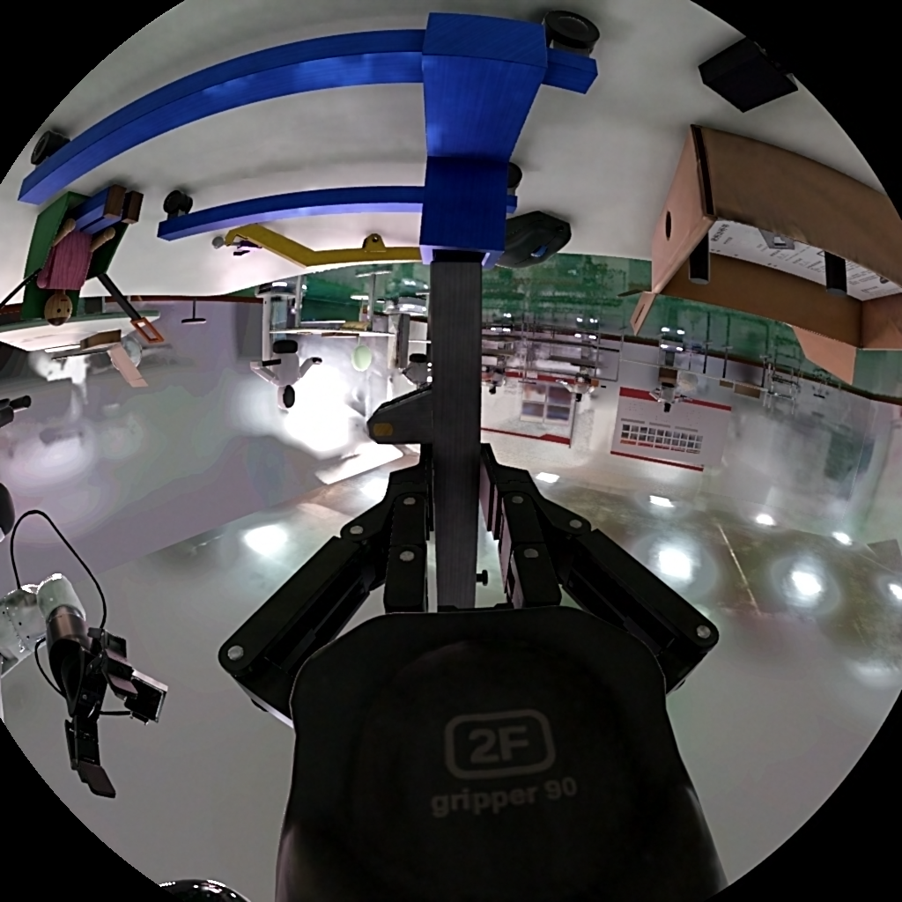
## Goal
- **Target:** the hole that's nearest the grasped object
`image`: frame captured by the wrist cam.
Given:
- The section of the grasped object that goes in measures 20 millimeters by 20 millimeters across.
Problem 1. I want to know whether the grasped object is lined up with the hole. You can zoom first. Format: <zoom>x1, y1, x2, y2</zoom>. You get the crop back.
<zoom>330, 200, 550, 420</zoom>
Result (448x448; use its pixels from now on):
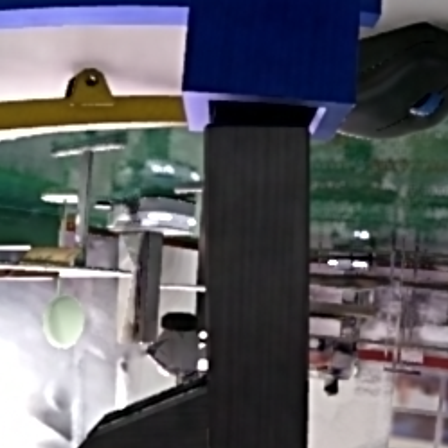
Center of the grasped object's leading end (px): (254, 131)
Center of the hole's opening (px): (264, 117)
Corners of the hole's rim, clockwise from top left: (210, 100), (323, 108), (310, 133), (212, 126)
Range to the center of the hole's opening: 15.7 cm
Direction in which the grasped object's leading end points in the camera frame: [0.00, -0.95, -0.33]
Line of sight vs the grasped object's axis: 79°
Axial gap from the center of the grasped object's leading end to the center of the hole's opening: 3.8 mm
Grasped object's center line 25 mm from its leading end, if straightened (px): (246, 251)
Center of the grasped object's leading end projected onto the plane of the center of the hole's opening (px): (255, 114)
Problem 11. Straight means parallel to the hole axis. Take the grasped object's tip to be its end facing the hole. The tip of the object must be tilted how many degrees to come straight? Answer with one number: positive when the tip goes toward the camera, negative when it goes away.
-3°
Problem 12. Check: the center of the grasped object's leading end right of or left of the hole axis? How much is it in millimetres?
1.7 mm left
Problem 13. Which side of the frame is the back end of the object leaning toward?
Right
